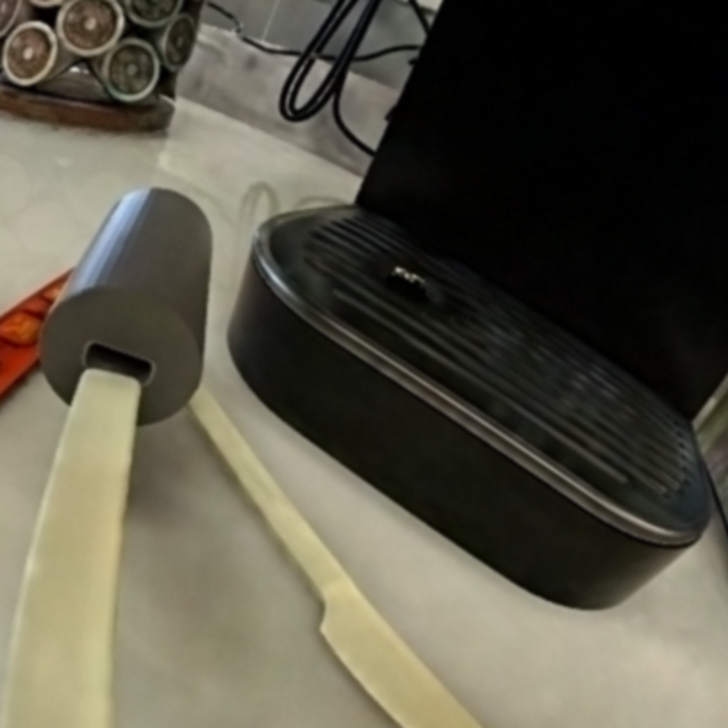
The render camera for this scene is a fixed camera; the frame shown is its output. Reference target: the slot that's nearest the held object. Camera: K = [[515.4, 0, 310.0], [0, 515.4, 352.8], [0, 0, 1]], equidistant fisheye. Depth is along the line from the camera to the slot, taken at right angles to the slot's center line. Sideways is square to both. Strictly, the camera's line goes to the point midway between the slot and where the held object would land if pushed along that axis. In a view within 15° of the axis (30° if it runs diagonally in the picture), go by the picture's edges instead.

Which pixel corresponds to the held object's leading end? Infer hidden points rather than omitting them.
[112, 378]
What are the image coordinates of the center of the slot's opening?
[118, 364]
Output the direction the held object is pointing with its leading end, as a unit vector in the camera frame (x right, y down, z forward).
[-0.18, -0.50, 0.85]
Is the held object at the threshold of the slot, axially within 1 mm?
No
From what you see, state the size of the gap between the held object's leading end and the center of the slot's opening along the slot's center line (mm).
4 mm
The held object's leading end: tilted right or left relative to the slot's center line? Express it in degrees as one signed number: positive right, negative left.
-1
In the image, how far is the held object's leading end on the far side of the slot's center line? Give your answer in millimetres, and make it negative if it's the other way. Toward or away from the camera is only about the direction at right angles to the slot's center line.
0
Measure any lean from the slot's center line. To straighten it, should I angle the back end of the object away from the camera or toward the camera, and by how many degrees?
Away from the camera, 5 degrees
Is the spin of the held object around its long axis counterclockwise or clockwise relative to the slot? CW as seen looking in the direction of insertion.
Counterclockwise
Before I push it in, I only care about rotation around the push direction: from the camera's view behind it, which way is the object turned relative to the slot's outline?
Counterclockwise
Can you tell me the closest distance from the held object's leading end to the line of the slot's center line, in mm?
0 mm
